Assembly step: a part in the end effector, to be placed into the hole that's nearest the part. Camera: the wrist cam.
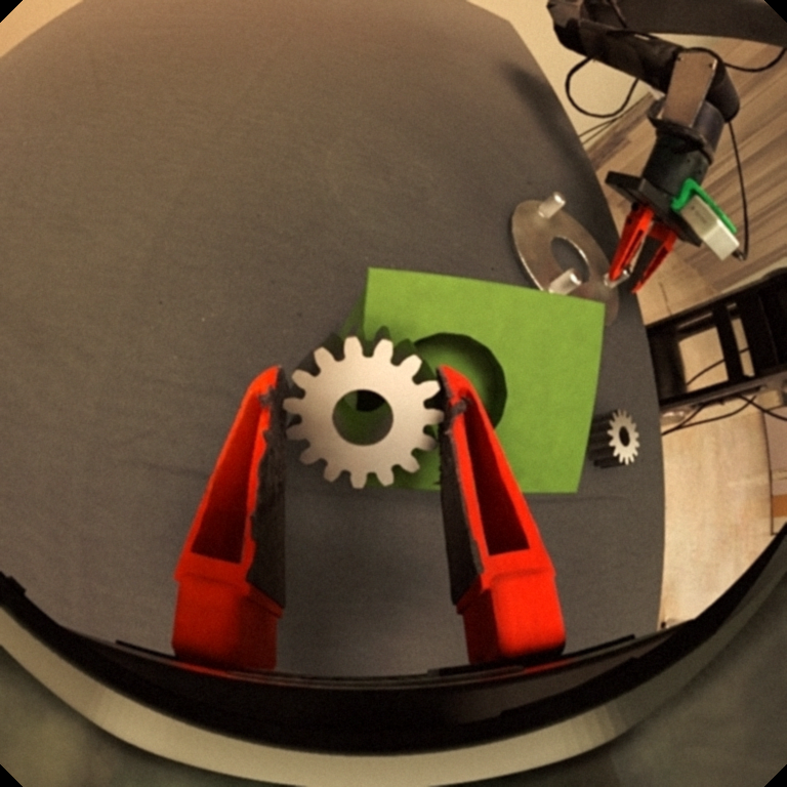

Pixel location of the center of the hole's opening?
(447, 395)
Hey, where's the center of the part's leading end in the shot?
(365, 389)
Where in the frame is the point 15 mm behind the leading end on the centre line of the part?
(364, 404)
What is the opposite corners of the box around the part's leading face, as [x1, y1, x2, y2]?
[300, 323, 431, 449]
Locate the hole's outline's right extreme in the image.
(507, 395)
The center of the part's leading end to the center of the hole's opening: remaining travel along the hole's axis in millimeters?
Unclear when looking along the axis: probably 0 to 12 mm. A look from the side would settle it.
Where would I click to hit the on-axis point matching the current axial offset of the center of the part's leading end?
(453, 399)
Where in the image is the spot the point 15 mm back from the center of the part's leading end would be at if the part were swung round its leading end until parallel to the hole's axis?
(363, 396)
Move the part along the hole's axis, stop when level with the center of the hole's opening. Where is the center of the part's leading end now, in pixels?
(366, 385)
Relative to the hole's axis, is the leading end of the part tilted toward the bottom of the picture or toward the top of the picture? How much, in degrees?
9° up
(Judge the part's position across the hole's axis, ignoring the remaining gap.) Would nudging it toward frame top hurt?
Yes
